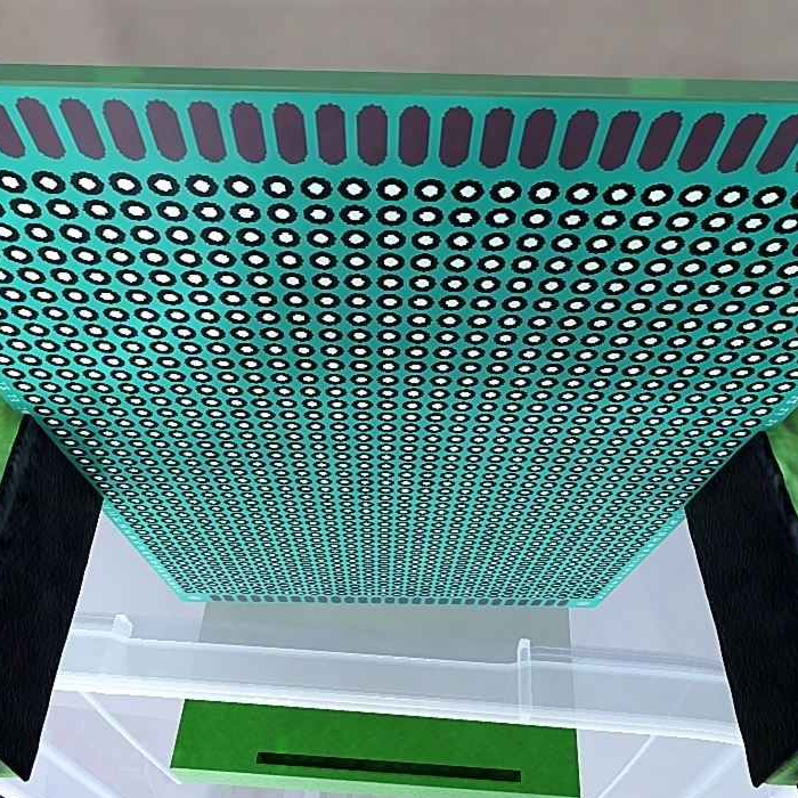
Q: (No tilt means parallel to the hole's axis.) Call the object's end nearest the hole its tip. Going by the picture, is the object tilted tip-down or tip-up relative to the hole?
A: tip-up
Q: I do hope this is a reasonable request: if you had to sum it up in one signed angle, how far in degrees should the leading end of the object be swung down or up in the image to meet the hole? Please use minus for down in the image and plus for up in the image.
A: -10°
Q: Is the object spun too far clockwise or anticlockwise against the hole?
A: anticlockwise
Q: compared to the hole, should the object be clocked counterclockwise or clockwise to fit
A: clockwise
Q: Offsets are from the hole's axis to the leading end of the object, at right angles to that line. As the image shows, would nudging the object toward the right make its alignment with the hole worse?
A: Yes
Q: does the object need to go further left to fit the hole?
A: yes
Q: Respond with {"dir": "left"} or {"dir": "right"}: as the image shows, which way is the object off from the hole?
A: {"dir": "right"}
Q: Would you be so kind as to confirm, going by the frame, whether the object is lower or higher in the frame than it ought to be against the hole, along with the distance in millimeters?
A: Higher, 2.9 mm
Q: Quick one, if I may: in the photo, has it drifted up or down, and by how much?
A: Up, 2.9 mm
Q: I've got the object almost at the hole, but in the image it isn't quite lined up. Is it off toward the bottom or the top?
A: top
